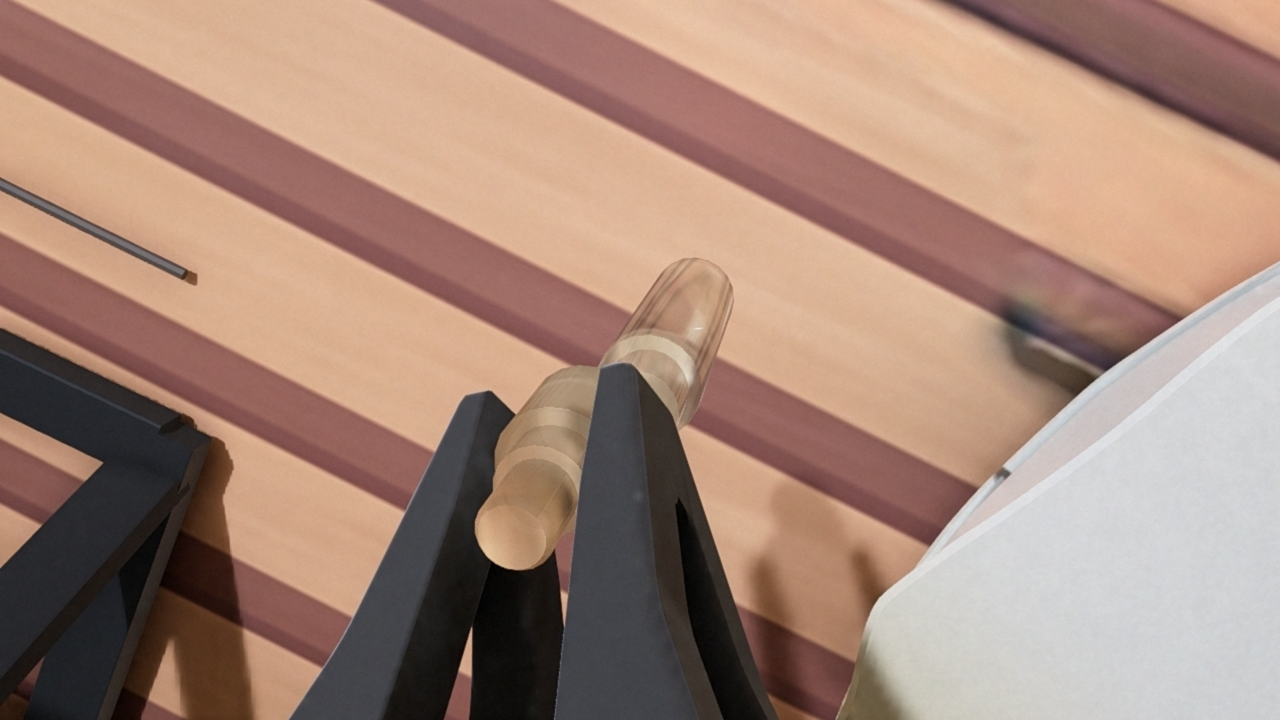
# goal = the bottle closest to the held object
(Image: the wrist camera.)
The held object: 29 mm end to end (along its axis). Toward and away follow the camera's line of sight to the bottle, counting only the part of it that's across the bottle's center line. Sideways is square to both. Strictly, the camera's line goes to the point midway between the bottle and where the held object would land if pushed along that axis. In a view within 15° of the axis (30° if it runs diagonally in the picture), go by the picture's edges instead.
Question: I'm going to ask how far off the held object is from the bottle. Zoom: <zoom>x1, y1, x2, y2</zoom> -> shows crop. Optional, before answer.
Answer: <zoom>410, 320, 700, 610</zoom>
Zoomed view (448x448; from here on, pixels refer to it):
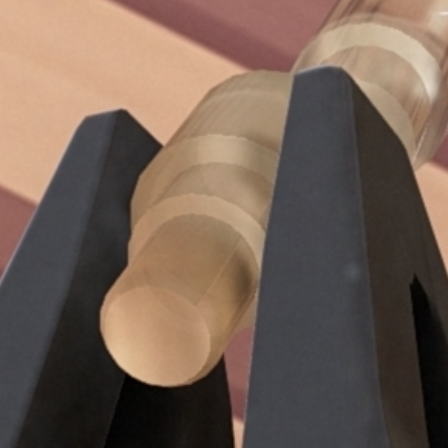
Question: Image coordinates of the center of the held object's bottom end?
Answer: [273, 157]
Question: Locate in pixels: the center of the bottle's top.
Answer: [348, 142]
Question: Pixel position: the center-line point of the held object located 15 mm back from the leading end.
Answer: [218, 241]
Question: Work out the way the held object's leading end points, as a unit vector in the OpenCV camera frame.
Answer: [0.21, -0.33, 0.92]
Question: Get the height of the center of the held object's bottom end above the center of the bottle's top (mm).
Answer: 6
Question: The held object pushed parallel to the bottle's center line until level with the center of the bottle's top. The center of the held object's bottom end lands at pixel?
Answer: [289, 133]
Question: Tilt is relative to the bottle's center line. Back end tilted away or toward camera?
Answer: away
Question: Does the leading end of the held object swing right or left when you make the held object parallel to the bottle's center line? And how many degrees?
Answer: 1° left
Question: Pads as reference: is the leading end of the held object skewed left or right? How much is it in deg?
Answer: 0°
